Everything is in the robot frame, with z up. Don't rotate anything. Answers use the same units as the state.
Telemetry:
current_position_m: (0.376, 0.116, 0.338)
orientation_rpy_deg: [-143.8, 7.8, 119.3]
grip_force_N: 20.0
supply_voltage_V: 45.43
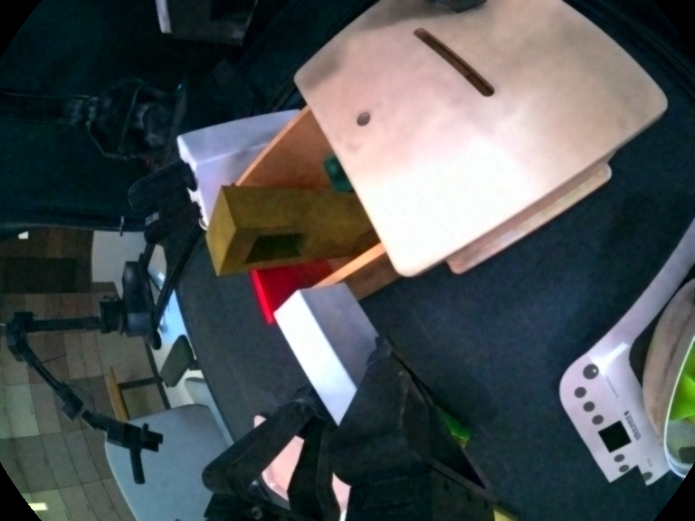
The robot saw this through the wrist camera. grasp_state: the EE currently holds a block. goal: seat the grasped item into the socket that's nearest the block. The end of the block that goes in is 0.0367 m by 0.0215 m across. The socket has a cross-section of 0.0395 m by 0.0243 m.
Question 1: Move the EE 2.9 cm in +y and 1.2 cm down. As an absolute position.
(0.376, 0.145, 0.326)
